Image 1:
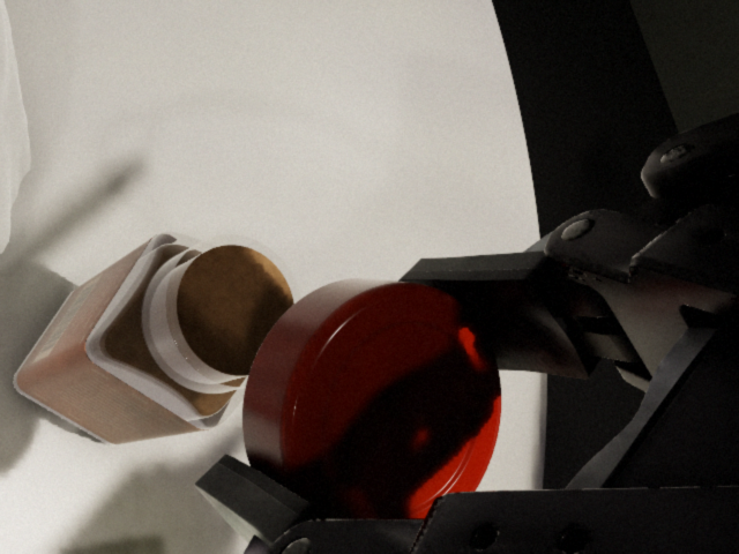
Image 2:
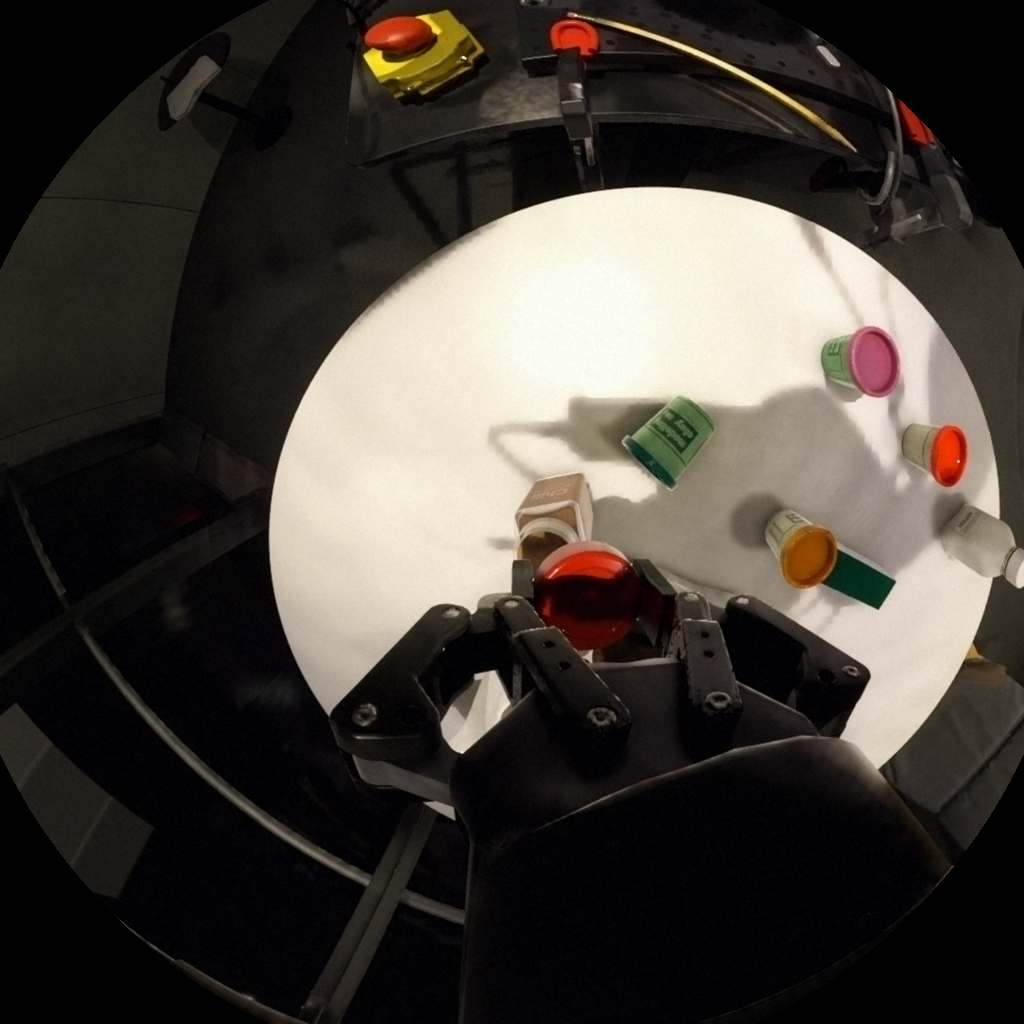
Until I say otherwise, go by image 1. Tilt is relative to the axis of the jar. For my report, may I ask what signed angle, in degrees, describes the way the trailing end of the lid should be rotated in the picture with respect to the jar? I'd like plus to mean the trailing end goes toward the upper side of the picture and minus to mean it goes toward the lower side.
+14°
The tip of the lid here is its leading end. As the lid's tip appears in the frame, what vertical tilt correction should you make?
Tip tilted down
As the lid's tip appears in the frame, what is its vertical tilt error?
Tip tilted up
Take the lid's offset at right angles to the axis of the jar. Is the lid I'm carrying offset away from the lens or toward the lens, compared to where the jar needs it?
It's offset toward the lens.
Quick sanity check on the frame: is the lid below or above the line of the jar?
Below
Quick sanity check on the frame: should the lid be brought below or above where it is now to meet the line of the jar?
Above
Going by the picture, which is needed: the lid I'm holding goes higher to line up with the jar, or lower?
higher
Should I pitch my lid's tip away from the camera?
No.
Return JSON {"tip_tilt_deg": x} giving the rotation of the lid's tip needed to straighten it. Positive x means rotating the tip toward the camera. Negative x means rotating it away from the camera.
{"tip_tilt_deg": 8}
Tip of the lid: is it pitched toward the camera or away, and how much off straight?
Away, 8°
